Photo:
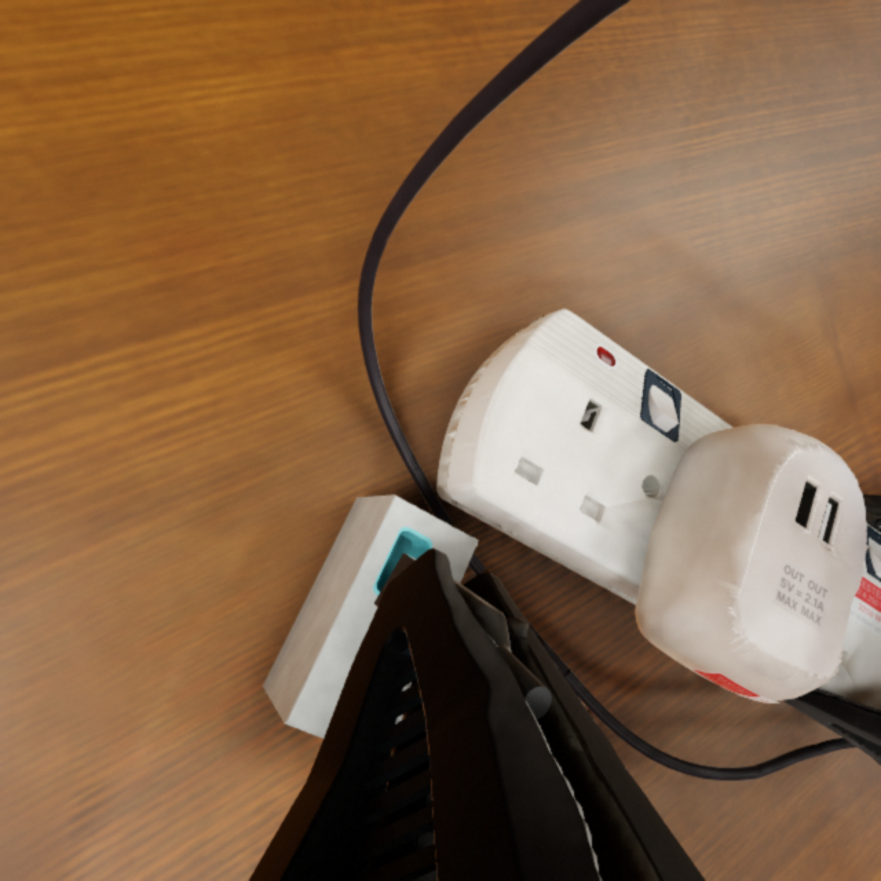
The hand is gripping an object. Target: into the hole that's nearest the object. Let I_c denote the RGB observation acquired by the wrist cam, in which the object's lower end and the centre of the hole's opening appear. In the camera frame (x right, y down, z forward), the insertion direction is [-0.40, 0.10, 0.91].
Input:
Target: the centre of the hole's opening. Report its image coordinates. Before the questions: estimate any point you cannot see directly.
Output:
[403, 565]
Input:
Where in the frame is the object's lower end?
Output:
[397, 582]
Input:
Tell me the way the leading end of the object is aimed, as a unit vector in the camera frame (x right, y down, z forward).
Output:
[-0.43, -0.11, 0.90]
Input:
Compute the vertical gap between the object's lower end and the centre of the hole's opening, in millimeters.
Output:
11.5 mm
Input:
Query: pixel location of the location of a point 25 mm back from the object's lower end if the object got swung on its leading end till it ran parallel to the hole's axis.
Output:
[447, 596]
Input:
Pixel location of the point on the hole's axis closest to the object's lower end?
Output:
[422, 570]
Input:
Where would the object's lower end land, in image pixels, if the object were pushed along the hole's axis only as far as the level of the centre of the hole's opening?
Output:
[379, 576]
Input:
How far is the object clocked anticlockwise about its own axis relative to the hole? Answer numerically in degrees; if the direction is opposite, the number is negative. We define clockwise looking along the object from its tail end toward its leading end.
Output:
-2
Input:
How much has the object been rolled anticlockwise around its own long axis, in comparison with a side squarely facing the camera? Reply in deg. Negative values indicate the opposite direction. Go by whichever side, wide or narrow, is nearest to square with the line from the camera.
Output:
11
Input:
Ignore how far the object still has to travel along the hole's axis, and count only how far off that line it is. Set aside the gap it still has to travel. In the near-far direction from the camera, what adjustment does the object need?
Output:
Move it farther from the camera.
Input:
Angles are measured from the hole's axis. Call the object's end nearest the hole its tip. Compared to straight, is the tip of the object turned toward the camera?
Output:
Yes
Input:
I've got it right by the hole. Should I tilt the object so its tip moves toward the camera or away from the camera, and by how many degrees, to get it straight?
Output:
Tip away from the camera, 5°
